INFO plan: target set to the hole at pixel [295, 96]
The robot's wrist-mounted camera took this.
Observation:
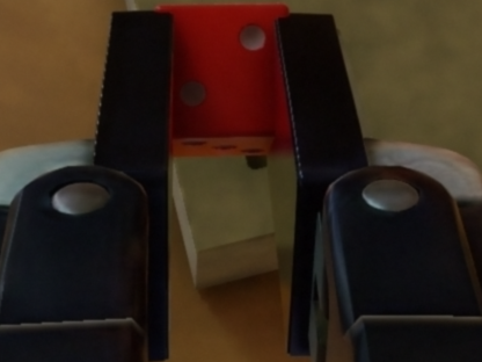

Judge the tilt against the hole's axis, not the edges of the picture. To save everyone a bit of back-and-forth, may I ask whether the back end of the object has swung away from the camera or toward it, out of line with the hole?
Toward
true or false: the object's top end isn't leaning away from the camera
true
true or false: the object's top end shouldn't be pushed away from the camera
false
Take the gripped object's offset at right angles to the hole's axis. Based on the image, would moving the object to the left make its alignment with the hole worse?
Yes
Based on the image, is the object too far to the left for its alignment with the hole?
Yes
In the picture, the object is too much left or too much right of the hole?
Too much left
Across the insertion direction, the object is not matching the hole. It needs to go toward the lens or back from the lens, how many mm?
Back from the lens, 13.2 mm.
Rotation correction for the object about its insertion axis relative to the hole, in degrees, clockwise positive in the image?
-13
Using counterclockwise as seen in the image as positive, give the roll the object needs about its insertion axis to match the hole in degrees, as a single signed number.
13
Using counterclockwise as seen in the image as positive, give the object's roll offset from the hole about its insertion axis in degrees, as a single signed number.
-13
